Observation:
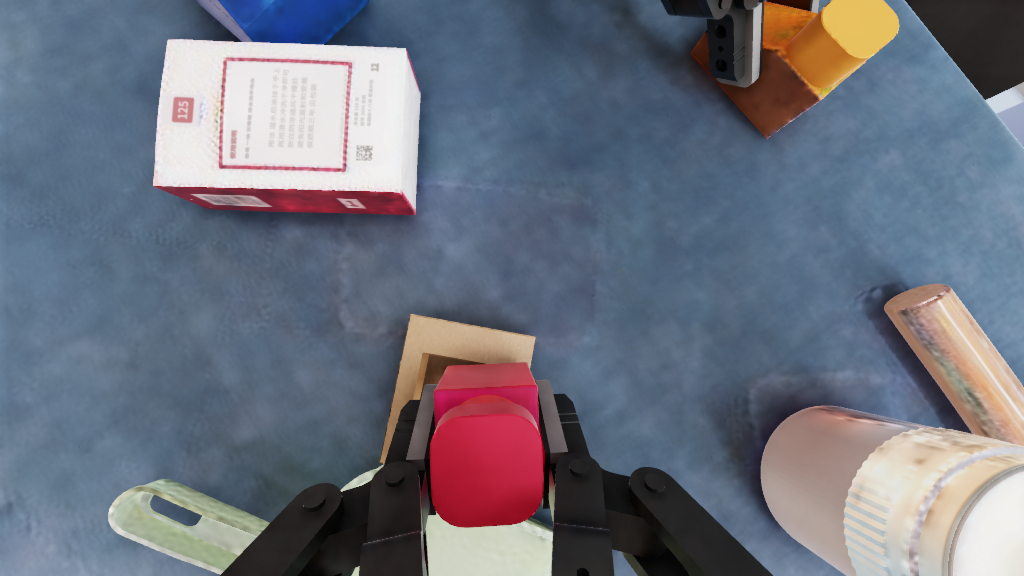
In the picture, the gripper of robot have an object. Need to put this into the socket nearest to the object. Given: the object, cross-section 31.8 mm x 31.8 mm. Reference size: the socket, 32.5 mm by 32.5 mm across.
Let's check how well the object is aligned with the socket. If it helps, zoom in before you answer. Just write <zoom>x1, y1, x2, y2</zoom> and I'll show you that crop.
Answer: <zoom>320, 280, 600, 560</zoom>
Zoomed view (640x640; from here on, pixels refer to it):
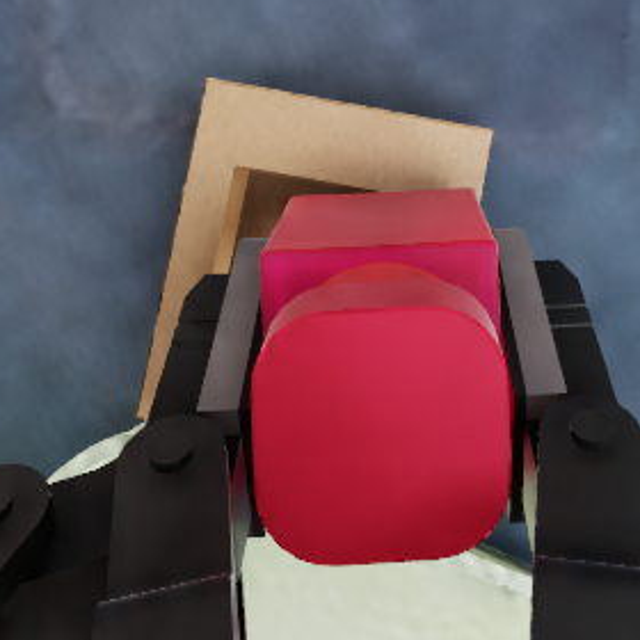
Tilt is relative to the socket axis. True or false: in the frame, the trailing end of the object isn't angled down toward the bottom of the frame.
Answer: False
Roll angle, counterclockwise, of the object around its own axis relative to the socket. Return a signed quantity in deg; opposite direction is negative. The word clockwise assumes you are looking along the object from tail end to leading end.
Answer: 13
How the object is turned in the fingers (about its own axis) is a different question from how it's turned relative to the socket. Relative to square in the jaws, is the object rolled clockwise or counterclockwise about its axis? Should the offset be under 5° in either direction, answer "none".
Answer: none
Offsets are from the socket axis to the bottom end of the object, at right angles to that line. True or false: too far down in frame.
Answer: True
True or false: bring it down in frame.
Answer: False
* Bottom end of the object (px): [386, 283]
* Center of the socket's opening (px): [306, 271]
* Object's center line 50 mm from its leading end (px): [382, 403]
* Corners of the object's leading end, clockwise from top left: [290, 196], [474, 187], [481, 369], [297, 379]
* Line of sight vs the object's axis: 16°
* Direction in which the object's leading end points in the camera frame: [-0.05, -0.01, 1.00]
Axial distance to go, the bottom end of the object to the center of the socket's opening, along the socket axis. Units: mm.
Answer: Hard to tell when looking along the axis: probably 0 to 19 mm. A side view would help.
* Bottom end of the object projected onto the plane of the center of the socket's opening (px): [386, 277]
